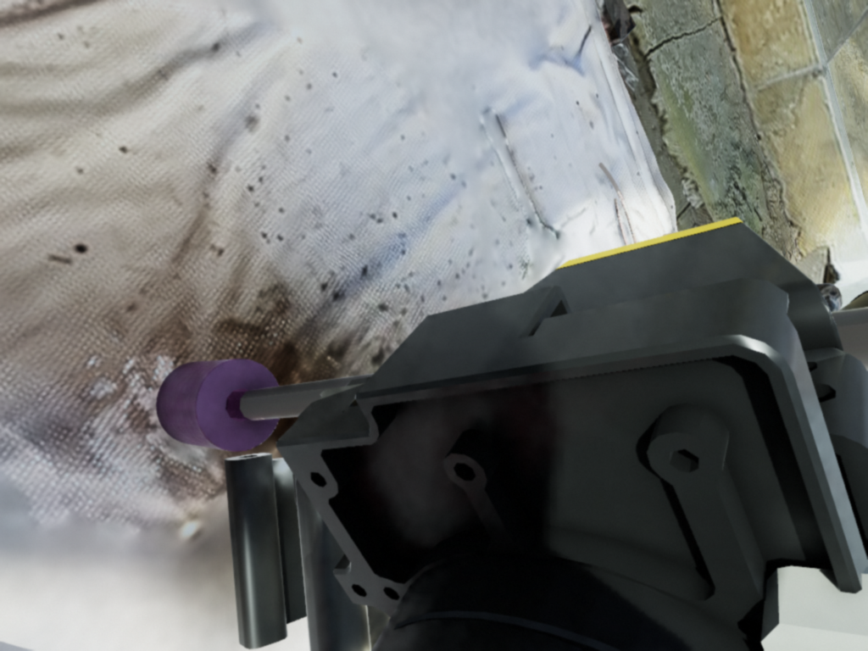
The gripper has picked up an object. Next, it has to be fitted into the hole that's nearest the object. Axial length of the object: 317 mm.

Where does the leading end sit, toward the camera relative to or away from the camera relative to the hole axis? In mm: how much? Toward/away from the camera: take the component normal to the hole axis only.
Away, 2.9 mm
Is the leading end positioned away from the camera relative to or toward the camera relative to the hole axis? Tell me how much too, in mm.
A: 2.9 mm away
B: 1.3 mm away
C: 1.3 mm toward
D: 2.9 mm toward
A
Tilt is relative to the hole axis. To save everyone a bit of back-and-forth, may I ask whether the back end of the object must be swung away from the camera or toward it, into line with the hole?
Toward
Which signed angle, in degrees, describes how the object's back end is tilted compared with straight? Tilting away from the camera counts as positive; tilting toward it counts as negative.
+6.2°
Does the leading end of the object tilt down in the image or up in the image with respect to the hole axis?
Down
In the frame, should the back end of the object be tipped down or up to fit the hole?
down
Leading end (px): x=250, y=404
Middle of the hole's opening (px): x=241, y=404
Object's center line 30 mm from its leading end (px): x=297, y=400
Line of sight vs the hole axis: 25.6°
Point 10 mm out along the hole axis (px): x=253, y=405
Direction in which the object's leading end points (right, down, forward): [-0.74, 0.13, 0.65]
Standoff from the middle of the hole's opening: 2.3 mm
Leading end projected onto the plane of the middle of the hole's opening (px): x=248, y=404
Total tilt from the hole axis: 7.6°
